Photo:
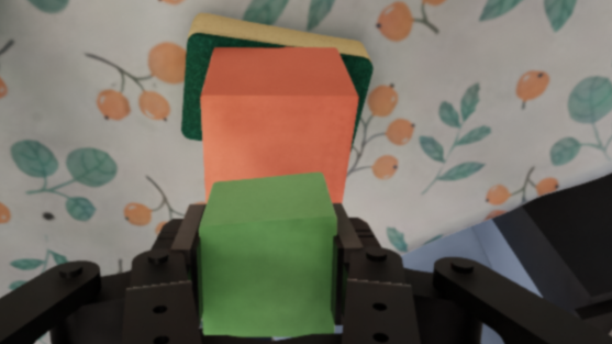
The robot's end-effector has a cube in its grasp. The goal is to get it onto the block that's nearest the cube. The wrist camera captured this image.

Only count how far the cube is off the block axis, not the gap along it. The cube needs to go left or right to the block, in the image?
Right
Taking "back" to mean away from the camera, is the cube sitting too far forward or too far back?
too far forward
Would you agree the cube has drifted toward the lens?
Yes
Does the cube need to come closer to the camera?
No.
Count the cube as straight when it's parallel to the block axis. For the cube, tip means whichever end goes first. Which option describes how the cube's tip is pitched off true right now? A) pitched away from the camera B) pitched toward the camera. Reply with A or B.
A
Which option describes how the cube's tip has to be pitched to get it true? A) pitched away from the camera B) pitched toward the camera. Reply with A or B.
B
